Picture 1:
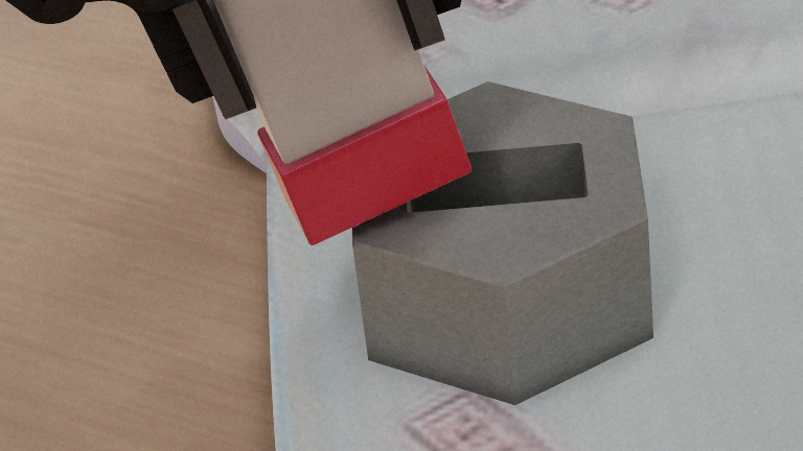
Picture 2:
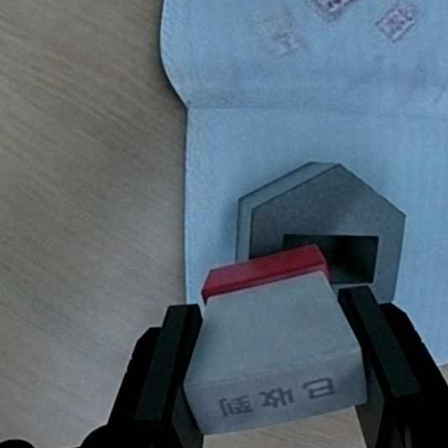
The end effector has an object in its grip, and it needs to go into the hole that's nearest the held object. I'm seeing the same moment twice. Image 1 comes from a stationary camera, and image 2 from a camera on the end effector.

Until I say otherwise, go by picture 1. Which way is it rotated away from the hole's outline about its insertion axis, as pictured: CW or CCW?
CCW

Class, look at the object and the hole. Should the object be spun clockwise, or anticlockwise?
clockwise

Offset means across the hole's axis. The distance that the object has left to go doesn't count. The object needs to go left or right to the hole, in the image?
Right

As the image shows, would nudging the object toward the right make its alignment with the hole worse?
No

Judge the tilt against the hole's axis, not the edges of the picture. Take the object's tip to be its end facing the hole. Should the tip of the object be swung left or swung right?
It should be swung left.

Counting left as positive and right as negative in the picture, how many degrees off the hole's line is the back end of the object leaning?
11°

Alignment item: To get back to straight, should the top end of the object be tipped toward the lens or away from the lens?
The top end should be tipped 2° away from the lens.

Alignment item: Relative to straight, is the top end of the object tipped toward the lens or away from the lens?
The top end is tipped 2° toward the lens.

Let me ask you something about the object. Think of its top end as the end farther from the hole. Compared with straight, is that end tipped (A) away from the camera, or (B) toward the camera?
B

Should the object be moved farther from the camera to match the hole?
Yes

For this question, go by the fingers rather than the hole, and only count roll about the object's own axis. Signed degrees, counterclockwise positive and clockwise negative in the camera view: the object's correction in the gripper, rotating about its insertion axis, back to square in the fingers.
-8°

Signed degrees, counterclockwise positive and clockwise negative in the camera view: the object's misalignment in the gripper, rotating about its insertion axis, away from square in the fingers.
8°
